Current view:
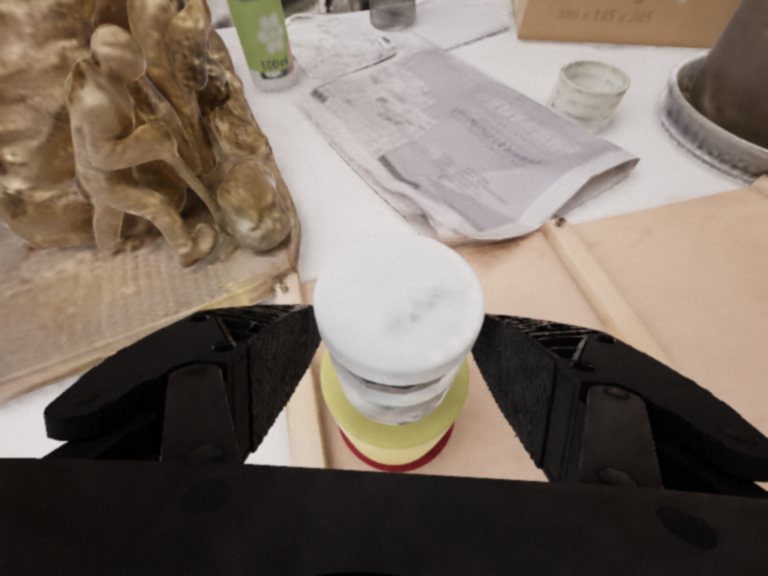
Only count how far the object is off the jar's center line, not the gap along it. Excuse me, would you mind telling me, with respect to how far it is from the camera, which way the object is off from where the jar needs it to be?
Too far from the camera
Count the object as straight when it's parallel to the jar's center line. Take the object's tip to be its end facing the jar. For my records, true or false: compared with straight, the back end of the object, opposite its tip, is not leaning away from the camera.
False
